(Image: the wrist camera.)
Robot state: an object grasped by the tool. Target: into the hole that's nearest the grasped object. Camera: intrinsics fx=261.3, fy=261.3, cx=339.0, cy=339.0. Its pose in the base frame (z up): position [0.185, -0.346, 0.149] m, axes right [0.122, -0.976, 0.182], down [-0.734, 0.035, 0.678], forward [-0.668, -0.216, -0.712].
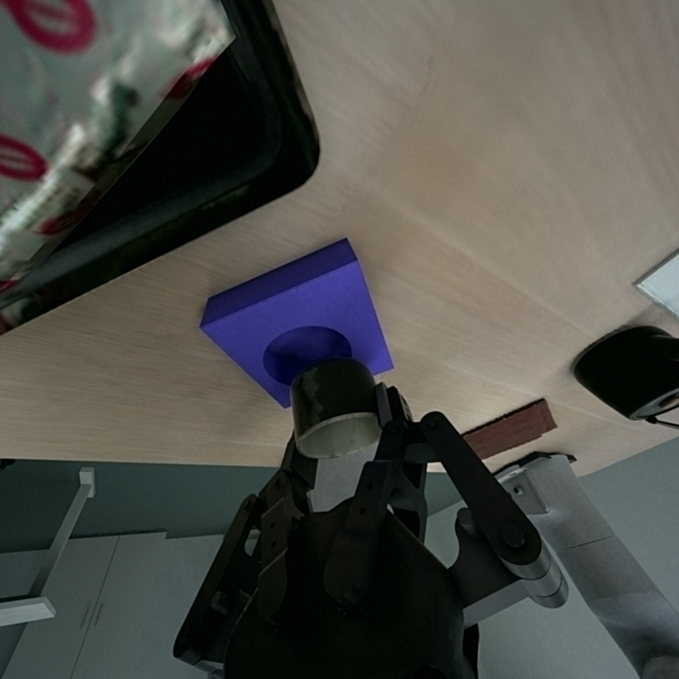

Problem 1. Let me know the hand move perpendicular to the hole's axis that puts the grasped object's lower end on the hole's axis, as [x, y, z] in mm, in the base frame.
[11.1, 14.9, 0.0]

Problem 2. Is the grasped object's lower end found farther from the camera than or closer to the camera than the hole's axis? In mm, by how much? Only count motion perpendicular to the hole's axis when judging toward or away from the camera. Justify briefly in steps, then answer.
Leading end at [330, 379], hole at [308, 359]
Gap along the axis ≈ 9.7 mm
Pushed straight in, it lands at [328, 368]
Its miss has a component of 12.6 px farther from the camera
Scale that way ≈ 0.92 px/mm
Offset = 12.6 / 0.92 = 13.7 mm
Final answer: farther, 13.7 mm

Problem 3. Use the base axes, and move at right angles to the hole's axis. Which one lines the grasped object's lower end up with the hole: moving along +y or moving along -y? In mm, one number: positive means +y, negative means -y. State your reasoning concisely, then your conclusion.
Move right ≈ -12.6 mm, along [0.18, -0.98, 0.00]
Move farther from the camera ≈ -13.6 mm, along [-0.98, -0.18, 0.00]
y: -12.6 × -0.98 + -13.6 × -0.18 = 14.8 mm
Final answer: 14.8

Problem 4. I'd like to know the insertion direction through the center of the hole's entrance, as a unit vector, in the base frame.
[0.00, 0.00, -1.00]

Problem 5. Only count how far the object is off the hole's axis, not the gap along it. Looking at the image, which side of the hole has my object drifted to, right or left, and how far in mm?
Right, 12.6 mm

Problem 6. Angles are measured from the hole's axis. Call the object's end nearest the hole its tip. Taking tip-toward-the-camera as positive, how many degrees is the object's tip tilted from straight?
3 degrees

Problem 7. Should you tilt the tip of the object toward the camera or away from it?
away

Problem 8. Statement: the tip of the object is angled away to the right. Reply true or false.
false

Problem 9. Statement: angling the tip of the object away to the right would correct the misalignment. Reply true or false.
true

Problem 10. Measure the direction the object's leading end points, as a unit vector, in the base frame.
[0.05, 0.04, -1.00]

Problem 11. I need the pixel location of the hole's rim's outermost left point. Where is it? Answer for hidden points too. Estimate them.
[264, 367]

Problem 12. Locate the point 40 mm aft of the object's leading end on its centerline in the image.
[343, 433]

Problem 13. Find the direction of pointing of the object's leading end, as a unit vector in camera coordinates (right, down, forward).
[-0.21, -0.71, 0.67]

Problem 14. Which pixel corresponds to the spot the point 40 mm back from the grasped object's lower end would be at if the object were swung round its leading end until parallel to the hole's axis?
[341, 432]
